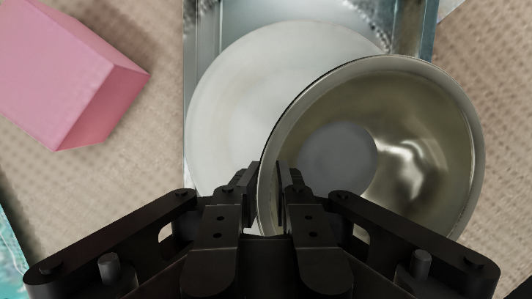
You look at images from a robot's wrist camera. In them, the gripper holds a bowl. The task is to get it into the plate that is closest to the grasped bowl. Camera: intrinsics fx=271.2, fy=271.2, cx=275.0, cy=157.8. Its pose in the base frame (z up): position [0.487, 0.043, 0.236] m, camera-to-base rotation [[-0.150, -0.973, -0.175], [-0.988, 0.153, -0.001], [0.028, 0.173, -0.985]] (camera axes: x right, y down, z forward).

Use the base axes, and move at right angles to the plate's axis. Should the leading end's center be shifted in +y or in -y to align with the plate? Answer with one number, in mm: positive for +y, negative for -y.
21.3

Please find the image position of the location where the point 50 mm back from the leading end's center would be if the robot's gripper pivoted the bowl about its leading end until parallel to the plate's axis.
(361, 182)

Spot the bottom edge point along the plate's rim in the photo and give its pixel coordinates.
(300, 247)

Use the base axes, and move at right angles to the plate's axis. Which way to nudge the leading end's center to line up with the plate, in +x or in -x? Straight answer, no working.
+x

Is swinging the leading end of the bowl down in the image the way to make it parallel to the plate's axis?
Yes

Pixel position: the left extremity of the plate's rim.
(190, 144)

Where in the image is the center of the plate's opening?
(302, 144)

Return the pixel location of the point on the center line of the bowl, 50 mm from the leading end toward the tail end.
(377, 187)

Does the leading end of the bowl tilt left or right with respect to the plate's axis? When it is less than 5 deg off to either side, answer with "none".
Left

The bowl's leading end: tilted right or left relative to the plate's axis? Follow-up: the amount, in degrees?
Left, 11 deg

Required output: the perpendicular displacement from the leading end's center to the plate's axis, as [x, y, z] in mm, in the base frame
[15.6, 21.3, 0.0]

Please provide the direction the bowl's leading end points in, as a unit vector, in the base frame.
[0.09, 0.18, -0.98]

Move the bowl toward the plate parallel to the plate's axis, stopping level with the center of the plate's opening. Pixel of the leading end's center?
(330, 159)

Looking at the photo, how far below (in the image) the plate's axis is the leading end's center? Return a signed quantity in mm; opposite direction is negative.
12.2

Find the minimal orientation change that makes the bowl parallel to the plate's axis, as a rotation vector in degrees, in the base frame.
[-10, 5, 0]

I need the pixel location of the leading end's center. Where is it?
(337, 164)

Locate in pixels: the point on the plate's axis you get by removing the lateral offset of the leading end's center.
(305, 147)

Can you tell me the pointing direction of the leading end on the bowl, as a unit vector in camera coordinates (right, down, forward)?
[-0.22, -0.23, 0.95]

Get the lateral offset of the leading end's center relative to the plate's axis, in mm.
26.4 mm
